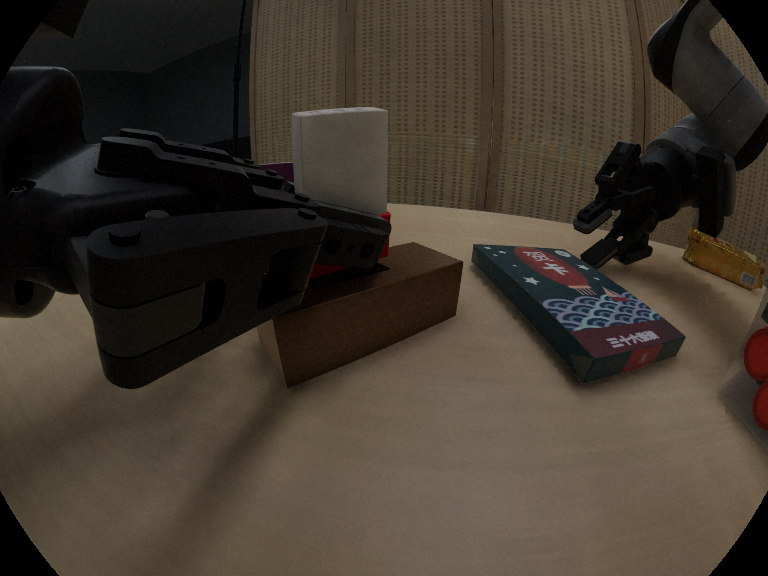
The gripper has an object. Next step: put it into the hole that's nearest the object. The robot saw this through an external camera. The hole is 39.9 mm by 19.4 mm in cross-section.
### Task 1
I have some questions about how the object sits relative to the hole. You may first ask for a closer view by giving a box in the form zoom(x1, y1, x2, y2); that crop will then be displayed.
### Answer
zoom(220, 70, 470, 320)
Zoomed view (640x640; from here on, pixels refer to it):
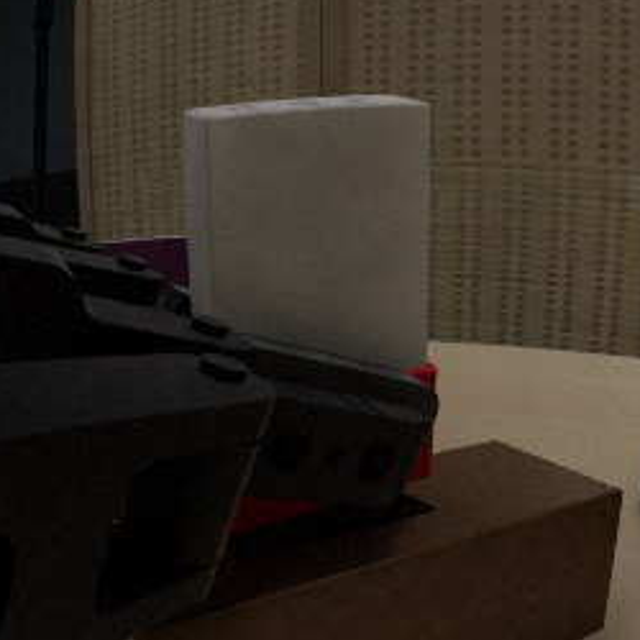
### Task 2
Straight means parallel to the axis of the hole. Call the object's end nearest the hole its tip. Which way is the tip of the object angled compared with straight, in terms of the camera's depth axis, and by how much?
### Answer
Away from the camera, 14°
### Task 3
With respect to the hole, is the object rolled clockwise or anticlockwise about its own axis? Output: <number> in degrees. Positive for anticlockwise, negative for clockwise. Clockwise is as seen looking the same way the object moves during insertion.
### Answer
-7
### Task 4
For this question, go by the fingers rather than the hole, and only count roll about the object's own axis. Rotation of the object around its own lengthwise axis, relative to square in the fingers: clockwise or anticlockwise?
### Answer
Clockwise
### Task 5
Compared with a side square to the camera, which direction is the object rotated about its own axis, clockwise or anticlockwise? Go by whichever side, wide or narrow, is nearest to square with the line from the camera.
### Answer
Anticlockwise
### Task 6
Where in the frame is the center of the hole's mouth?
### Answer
(318, 516)
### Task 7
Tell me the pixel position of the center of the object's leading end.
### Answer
(316, 479)
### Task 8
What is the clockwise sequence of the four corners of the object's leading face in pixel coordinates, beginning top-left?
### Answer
(201, 482), (387, 432), (432, 476), (231, 536)
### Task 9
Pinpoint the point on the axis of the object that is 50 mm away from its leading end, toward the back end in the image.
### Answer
(307, 202)
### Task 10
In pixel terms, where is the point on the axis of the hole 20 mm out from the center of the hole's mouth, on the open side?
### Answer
(315, 410)
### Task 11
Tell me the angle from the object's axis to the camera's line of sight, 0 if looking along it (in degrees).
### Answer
56 deg
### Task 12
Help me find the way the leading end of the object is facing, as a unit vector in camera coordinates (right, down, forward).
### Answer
[-0.04, 0.77, 0.64]
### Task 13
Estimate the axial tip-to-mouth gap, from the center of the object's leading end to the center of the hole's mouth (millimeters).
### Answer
7 mm
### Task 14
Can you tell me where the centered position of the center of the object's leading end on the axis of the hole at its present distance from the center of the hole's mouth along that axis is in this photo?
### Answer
(317, 481)
